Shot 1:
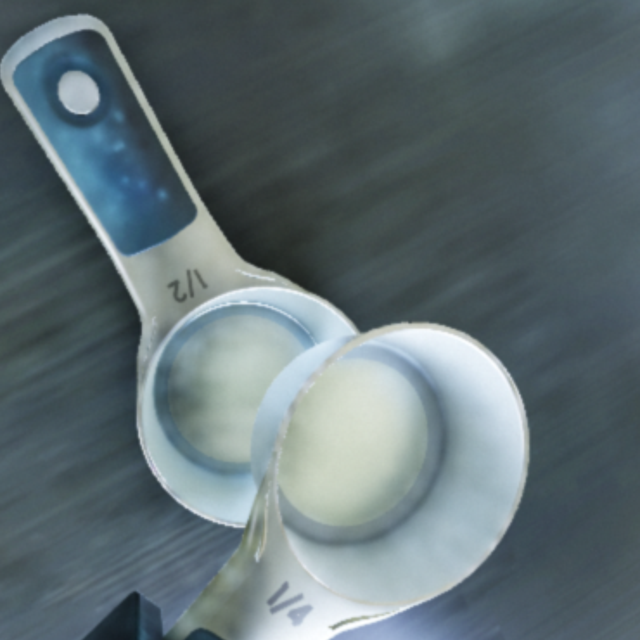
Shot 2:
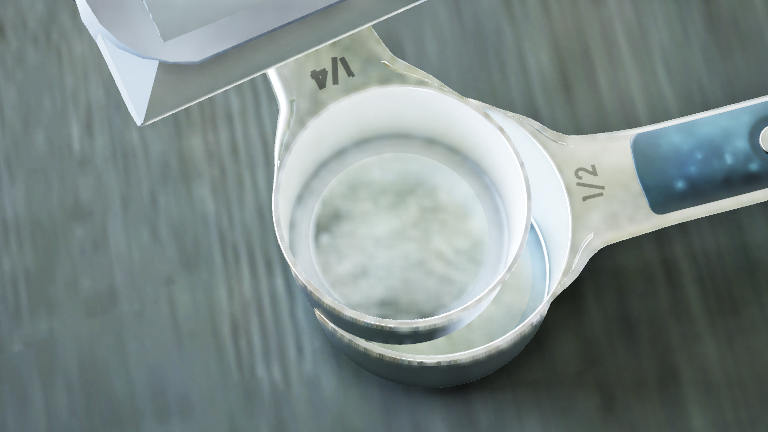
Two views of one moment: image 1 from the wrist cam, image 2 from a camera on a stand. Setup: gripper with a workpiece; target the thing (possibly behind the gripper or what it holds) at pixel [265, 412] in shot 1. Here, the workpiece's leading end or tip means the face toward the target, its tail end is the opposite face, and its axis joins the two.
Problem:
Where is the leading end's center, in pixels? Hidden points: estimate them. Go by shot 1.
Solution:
(352, 443)
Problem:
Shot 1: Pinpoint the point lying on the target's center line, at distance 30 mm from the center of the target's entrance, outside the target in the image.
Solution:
(295, 441)
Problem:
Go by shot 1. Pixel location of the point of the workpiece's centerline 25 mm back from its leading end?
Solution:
(408, 470)
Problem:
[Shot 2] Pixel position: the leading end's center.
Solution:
(398, 238)
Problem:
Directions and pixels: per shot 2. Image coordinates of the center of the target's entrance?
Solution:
(429, 223)
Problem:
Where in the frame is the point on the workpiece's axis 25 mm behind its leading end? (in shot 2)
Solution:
(402, 202)
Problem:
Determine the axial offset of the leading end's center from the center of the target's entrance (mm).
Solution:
25.9 mm
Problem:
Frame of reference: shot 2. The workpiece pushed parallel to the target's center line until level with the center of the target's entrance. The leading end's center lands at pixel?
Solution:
(401, 278)
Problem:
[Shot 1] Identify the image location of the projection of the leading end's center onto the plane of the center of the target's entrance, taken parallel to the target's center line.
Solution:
(317, 419)
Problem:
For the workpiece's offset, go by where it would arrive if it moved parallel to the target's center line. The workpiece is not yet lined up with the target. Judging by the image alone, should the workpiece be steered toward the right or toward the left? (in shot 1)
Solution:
Toward the left
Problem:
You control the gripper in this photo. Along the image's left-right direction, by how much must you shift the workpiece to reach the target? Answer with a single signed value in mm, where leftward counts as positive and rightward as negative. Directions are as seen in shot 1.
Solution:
+16.0 mm
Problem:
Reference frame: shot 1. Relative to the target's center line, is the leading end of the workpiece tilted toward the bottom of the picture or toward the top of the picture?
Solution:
Down
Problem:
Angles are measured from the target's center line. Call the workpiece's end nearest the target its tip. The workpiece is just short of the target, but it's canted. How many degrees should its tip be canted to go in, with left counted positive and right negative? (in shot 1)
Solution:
-3°
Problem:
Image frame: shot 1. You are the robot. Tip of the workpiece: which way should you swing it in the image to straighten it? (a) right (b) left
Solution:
a
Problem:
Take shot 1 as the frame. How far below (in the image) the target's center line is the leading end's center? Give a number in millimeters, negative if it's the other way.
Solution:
2.9
